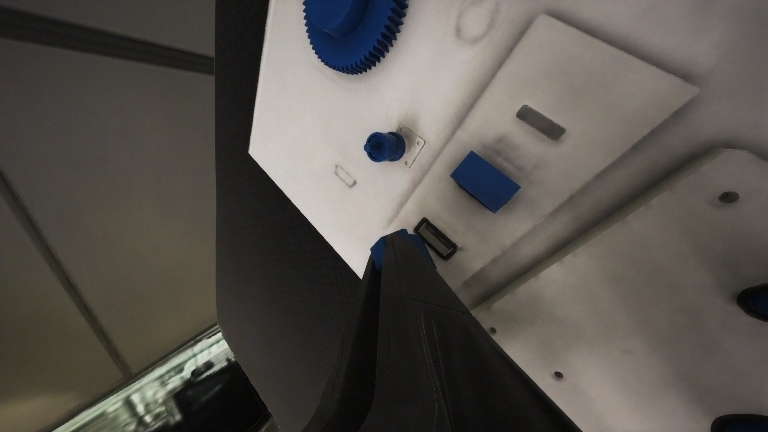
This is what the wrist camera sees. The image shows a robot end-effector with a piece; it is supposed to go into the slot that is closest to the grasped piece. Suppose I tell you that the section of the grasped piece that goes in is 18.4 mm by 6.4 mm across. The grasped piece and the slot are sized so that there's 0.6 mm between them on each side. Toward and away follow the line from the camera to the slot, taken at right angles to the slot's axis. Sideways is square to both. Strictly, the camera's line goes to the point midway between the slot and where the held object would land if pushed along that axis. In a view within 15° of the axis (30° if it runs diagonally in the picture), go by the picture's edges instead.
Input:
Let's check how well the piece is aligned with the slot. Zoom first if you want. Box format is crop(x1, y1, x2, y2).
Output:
crop(350, 180, 490, 320)
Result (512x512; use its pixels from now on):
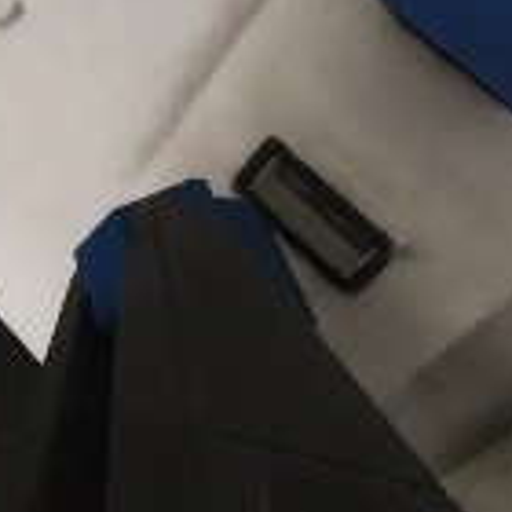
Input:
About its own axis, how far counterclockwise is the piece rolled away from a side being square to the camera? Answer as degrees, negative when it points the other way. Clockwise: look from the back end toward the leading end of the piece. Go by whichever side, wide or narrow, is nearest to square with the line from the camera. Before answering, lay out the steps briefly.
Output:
Across its leading end, its midline runs from (242, 213) to (301, 338)
Square to the camera, that would run from (270, 201) to (270, 346)
So it's rolled about 32° counterclockwise
=> 32
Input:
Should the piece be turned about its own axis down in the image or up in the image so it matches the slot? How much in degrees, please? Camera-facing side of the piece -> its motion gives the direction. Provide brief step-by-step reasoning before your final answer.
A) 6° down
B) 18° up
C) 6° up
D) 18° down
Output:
Across its leading end, its midline runs from (242, 213) to (301, 338)
Matched to the slot, that would run from (238, 218) to (306, 334)
So it's rolled about 6° down in the image
=> C
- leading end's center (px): (270, 273)
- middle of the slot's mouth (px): (309, 217)
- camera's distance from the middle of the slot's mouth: 12.0 cm
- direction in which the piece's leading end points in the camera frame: [0.78, 0.12, 0.61]
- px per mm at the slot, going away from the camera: 6.0
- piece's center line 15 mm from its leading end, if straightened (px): (215, 325)
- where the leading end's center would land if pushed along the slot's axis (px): (315, 229)
